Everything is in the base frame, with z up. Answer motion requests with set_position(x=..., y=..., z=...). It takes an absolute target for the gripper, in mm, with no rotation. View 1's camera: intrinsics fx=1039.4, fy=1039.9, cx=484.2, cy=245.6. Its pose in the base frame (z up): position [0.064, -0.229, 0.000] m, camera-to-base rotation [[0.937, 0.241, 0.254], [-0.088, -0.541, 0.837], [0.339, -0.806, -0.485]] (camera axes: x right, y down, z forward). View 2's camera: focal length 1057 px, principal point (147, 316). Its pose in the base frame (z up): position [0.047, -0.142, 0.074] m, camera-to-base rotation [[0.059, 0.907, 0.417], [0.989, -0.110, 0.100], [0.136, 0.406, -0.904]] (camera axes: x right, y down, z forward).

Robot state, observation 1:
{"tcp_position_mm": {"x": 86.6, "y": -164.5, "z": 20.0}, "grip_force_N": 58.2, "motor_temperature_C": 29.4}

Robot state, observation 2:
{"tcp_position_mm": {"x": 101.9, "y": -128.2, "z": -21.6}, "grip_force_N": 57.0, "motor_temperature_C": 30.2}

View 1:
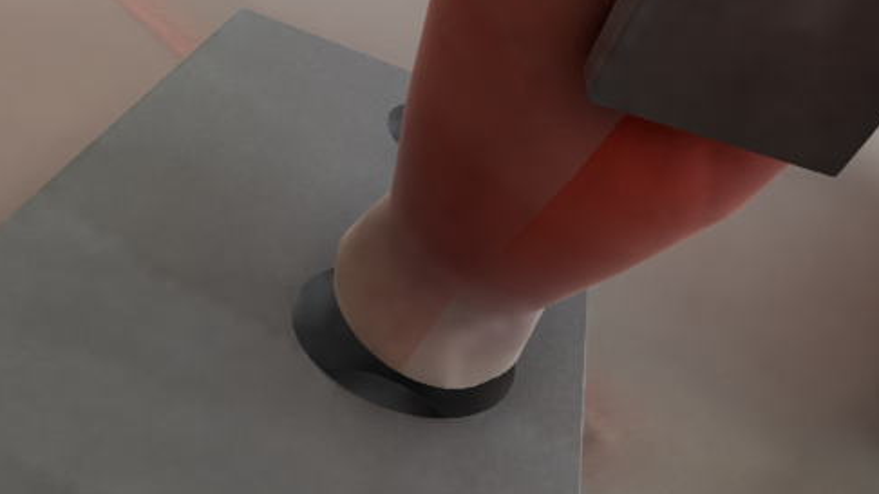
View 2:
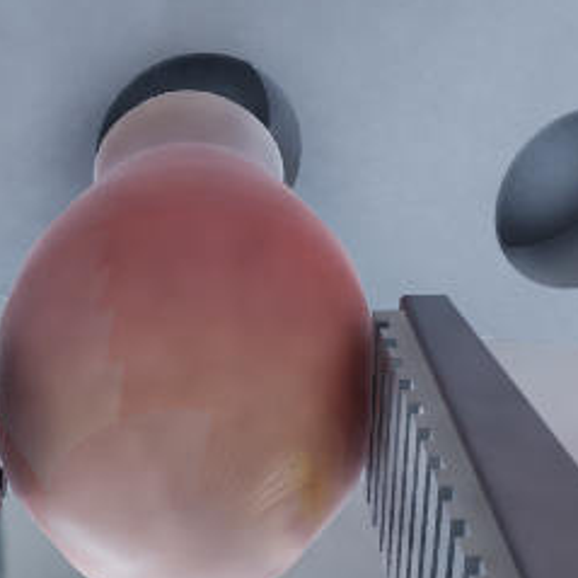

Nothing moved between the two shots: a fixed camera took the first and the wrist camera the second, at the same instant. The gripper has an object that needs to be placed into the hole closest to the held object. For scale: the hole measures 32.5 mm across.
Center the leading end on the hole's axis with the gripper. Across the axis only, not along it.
set_position(x=101.9, y=-125.1, z=-21.6)
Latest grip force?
57.0 N
